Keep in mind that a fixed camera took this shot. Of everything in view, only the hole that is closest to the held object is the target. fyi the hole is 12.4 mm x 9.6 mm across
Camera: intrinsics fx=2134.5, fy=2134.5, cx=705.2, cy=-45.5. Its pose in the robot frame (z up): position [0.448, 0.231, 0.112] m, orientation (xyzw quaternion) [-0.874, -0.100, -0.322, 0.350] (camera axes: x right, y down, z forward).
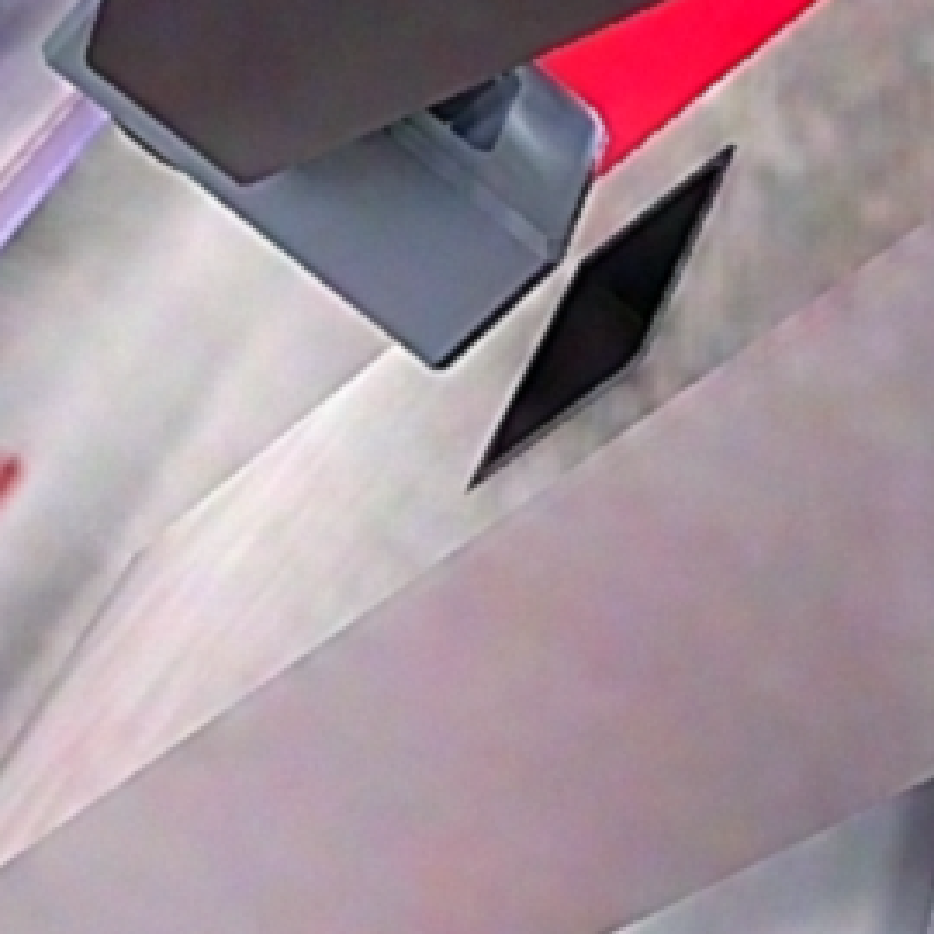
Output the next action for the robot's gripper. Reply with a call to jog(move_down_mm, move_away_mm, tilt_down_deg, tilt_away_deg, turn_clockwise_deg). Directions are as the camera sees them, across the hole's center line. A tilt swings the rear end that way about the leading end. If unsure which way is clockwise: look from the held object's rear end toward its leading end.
jog(0.0, -0.3, -1, 0, 9)

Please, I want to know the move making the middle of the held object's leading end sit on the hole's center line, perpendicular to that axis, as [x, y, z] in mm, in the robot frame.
[-0.1, -0.2, 0.2]

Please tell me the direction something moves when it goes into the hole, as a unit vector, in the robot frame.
[0.92, -0.40, 0.00]

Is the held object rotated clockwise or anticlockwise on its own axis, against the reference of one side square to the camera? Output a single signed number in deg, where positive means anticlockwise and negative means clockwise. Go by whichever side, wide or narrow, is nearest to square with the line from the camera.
-34
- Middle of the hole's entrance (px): (607, 309)
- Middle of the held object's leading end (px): (534, 246)
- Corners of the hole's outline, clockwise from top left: (583, 267), (724, 157), (636, 359), (483, 469)
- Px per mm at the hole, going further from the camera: 6.3

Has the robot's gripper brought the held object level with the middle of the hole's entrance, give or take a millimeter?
No
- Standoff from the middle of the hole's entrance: 3.9 mm
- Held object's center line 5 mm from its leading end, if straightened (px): (439, 165)
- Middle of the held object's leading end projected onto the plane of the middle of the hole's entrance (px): (605, 308)
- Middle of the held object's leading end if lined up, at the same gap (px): (535, 247)
